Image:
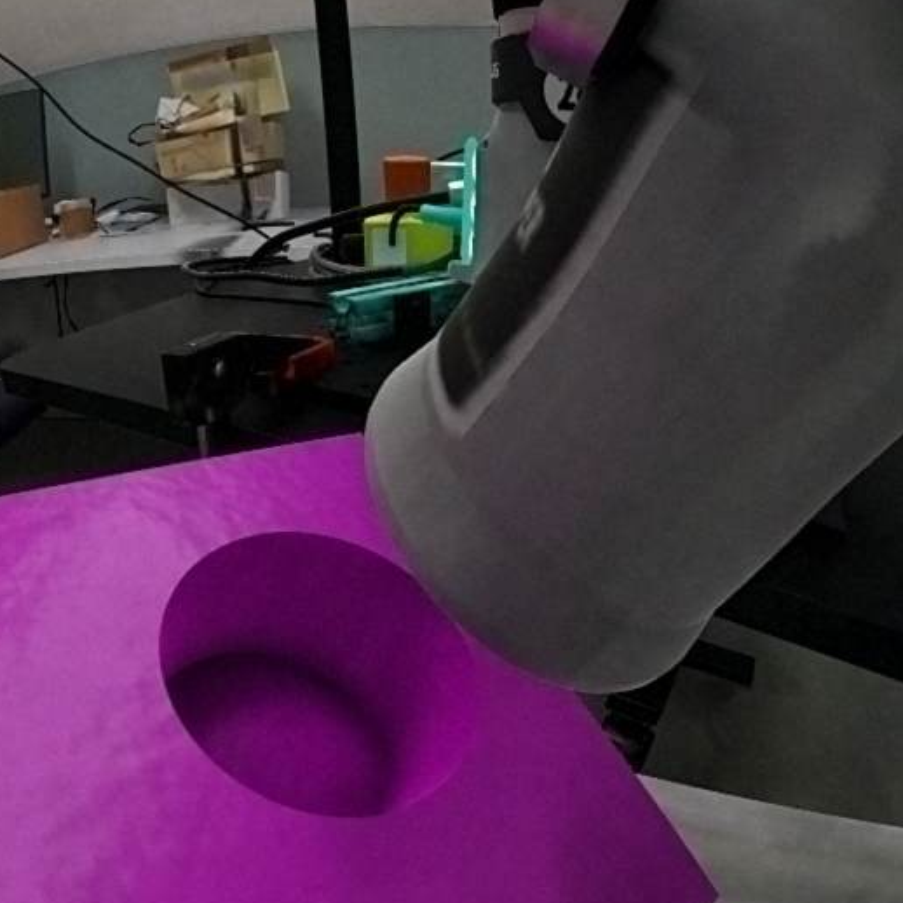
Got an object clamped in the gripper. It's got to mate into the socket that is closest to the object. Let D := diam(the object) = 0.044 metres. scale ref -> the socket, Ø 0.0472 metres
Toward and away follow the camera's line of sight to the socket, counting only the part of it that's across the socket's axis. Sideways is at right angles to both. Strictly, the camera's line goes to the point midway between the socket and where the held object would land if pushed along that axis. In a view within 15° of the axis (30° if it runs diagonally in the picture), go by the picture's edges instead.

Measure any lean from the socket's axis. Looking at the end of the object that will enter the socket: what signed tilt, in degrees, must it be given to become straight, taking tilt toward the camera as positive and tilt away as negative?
5°
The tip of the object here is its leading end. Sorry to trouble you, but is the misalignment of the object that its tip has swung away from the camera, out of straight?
Yes
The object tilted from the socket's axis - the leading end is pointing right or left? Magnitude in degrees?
6° left
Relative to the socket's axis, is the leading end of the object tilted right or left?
Left
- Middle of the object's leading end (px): (542, 509)
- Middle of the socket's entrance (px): (329, 656)
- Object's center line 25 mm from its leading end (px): (687, 342)
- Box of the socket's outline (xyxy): [159, 531, 479, 817]
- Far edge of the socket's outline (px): (398, 566)
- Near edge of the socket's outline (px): (230, 776)
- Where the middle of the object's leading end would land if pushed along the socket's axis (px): (416, 679)
